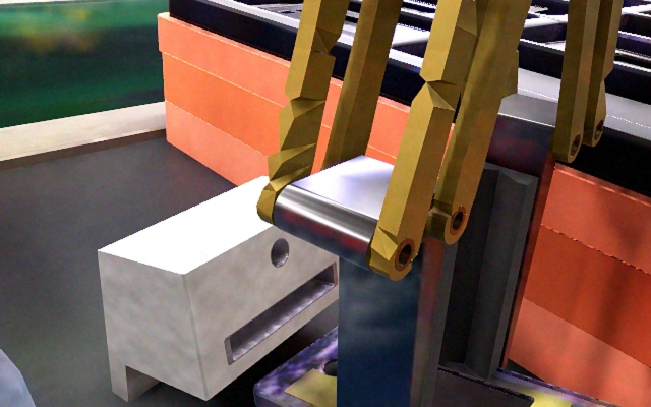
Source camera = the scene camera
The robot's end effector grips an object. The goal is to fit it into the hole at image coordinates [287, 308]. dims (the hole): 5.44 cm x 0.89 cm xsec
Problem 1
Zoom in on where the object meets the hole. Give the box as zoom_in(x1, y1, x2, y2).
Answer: zoom_in(160, 177, 390, 407)
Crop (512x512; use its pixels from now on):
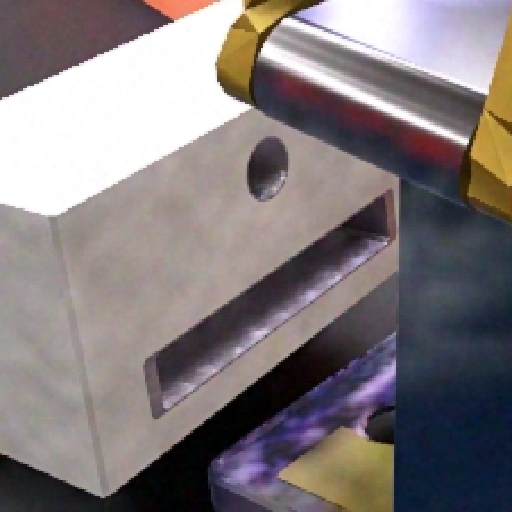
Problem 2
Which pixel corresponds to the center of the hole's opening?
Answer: (284, 293)
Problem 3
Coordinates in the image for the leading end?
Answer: (316, 402)
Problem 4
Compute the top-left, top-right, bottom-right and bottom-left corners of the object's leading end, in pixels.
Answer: (199, 464), (412, 317), (415, 351), (205, 502)
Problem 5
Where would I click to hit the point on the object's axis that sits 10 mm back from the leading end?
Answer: (365, 421)
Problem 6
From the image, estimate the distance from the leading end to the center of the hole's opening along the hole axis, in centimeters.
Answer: 0.17
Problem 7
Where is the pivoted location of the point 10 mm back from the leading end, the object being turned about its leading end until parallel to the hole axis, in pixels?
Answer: (368, 420)
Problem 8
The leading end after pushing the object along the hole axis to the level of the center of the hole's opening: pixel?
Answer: (308, 399)
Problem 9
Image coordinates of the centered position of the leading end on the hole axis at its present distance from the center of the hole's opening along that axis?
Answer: (293, 295)
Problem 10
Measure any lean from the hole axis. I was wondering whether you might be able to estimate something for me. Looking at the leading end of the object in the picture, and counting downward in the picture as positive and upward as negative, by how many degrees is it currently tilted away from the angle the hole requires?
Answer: -2°
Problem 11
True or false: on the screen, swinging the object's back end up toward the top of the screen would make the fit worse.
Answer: False
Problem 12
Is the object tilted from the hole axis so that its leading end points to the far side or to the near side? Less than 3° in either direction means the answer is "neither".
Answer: Far side
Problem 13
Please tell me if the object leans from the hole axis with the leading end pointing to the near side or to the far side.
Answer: Far side
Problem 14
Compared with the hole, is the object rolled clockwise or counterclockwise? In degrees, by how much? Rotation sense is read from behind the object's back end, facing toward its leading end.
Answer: 1° clockwise
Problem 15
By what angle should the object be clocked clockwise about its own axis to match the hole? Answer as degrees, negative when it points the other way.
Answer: -1
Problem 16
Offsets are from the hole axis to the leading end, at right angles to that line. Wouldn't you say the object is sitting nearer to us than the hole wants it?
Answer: No
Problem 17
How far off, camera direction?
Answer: 14.4 mm too far from the camera.
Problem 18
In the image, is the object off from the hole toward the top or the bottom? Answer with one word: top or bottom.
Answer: bottom
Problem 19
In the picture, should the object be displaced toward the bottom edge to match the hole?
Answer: No
